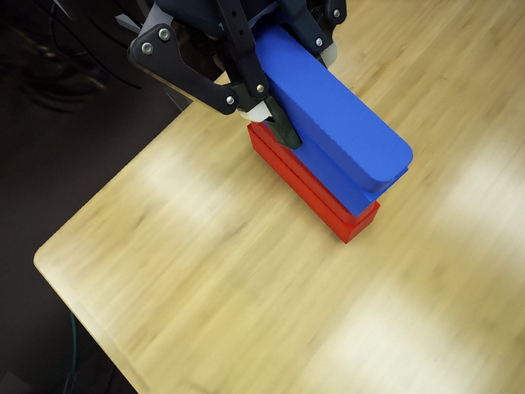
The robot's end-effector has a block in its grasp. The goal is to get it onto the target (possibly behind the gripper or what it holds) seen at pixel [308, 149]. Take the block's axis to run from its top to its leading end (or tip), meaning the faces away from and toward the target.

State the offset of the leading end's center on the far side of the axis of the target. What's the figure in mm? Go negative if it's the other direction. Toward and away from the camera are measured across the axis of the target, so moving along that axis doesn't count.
-0.1
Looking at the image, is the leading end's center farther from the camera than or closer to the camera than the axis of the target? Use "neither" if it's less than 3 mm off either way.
neither
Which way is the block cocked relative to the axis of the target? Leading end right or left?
Left
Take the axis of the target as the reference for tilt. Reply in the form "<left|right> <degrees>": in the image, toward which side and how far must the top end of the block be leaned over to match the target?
left 6
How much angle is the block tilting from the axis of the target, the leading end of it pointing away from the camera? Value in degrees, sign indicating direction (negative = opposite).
6
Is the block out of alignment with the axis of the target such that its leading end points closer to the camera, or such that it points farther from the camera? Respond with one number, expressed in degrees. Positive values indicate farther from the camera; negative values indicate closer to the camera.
6
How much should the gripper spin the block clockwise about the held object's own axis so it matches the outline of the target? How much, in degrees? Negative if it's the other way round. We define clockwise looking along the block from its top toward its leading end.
1
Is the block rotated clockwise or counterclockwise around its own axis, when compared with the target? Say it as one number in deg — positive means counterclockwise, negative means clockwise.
1
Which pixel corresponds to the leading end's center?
(308, 138)
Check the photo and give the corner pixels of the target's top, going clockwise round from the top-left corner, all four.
(244, 112), (271, 91), (383, 194), (353, 220)
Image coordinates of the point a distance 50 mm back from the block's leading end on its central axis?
(317, 100)
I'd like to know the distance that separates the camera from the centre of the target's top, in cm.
27.1 cm
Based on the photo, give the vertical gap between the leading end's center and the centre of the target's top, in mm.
16.1 mm
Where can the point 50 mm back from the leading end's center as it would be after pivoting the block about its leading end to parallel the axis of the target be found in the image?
(307, 93)
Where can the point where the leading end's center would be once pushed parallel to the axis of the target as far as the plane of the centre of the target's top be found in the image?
(308, 150)
